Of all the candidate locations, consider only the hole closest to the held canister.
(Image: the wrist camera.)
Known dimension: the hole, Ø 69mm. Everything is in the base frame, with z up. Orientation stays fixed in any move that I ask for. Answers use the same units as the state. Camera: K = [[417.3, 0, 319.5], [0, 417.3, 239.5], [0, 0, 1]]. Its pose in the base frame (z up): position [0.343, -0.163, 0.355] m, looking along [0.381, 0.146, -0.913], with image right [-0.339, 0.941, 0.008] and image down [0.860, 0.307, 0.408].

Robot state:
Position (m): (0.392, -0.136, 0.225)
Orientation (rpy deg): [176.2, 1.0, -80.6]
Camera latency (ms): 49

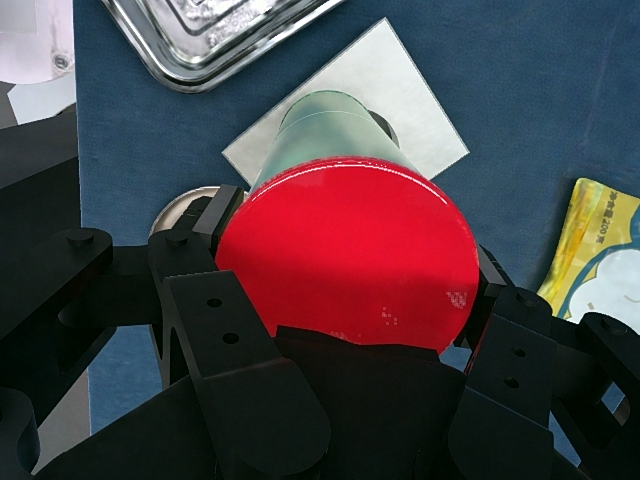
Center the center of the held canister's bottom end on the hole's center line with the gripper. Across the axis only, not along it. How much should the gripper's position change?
(0.006, 0.023, 0.000)

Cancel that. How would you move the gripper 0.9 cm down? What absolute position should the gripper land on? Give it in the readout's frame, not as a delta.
(0.392, -0.136, 0.216)

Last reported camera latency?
49 ms
